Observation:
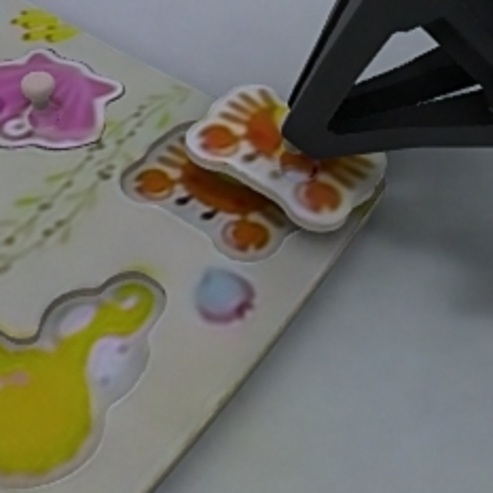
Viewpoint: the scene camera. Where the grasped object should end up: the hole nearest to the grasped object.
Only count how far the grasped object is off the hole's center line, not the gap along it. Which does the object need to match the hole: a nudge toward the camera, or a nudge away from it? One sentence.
It needs a nudge toward the camera.

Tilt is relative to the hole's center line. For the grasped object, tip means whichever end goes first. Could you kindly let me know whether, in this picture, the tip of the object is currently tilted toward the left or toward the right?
The tip is tilted toward the left.

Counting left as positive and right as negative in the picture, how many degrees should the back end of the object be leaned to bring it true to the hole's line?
5°

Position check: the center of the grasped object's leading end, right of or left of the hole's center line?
right

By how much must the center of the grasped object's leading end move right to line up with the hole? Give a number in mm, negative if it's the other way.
-19
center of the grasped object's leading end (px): (285, 155)
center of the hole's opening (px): (221, 185)
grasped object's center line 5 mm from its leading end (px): (288, 144)
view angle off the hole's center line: 45 deg
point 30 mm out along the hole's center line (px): (223, 110)
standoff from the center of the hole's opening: 7 mm
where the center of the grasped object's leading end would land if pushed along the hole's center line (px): (283, 172)
